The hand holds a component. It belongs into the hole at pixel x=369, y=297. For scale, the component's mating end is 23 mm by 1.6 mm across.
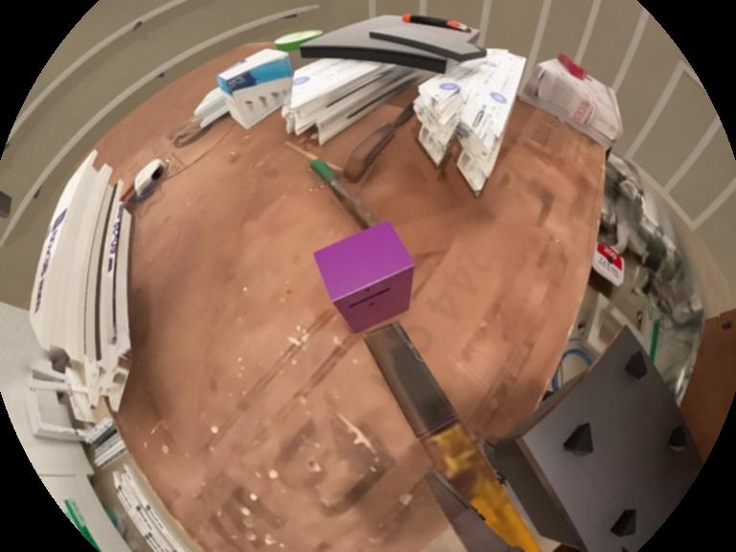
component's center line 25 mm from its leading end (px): [401, 364]
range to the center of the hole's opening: 14.6 cm
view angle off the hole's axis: 70°
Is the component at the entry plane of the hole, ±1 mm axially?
no
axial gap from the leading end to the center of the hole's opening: 16.0 mm
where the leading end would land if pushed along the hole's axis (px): [368, 303]
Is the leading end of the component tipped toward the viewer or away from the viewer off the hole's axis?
away
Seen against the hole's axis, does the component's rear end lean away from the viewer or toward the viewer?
toward
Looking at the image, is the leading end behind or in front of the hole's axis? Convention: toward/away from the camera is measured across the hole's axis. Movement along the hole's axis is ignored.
behind
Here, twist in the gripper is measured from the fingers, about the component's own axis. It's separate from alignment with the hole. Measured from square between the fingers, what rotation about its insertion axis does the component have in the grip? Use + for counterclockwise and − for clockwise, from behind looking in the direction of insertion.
-7°
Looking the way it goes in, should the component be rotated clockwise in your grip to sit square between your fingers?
No
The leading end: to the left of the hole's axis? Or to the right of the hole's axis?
left
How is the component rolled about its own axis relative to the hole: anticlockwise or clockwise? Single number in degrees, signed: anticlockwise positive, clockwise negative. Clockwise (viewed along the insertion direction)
-16
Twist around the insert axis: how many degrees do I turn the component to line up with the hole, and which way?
16°, counterclockwise
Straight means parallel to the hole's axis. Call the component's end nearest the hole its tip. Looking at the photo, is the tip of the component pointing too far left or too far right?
It's pointing too far left.
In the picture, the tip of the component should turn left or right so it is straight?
right
